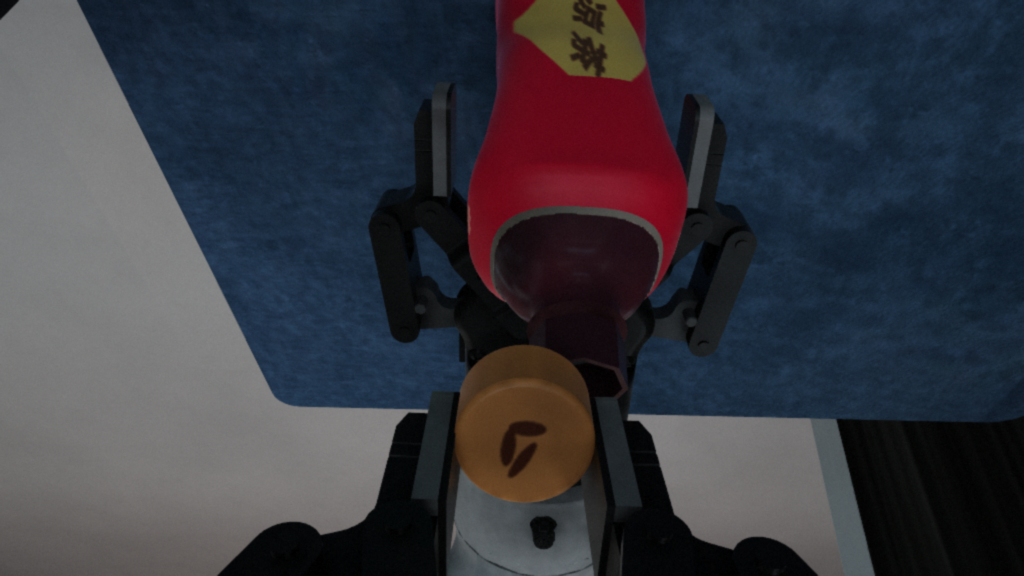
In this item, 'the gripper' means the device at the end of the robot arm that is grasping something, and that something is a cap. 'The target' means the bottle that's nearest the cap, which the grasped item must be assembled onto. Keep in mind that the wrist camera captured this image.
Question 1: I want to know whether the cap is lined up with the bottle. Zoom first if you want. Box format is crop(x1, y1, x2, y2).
crop(390, 220, 720, 550)
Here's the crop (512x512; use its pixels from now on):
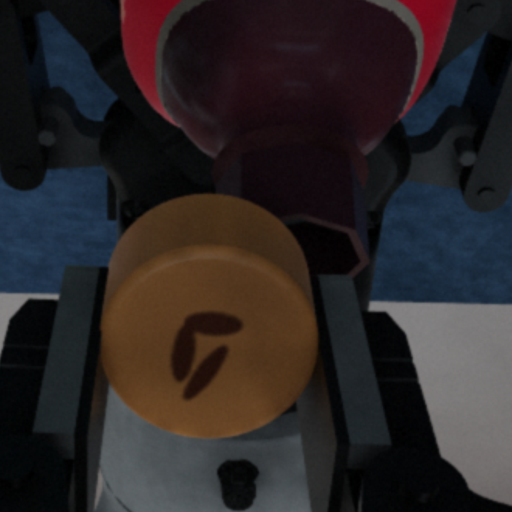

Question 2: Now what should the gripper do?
Tilt the cap's tail end 2° left and 30° away from the camera, pivoting on its leading end. Shift the cap 13.1 mm right and 8.8 mm away from the camera. Then push it straight on.

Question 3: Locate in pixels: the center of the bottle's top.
[292, 258]

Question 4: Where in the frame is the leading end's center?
[207, 285]

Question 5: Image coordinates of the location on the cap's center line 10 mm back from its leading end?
[208, 319]

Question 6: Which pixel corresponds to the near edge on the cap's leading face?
[203, 192]

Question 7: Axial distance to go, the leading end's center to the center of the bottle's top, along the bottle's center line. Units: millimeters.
10.6 mm

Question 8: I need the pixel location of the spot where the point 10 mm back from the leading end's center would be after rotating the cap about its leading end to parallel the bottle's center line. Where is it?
[206, 345]

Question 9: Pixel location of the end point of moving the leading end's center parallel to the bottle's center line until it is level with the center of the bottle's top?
[209, 226]
